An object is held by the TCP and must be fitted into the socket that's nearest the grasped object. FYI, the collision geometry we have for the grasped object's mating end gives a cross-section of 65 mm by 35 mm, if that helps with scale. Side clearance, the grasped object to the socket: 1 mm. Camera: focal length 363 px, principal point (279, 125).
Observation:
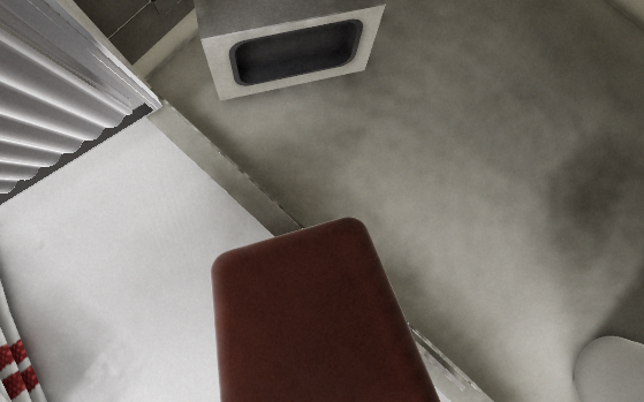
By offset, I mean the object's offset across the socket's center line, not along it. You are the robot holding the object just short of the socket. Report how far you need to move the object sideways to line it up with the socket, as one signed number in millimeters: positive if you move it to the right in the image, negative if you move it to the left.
+29 mm

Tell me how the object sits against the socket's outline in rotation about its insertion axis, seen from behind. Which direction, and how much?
Counterclockwise, 6 degrees

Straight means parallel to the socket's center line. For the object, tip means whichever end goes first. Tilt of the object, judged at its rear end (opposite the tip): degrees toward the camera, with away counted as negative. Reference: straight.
17°

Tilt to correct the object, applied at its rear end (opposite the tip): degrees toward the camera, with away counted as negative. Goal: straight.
-17°
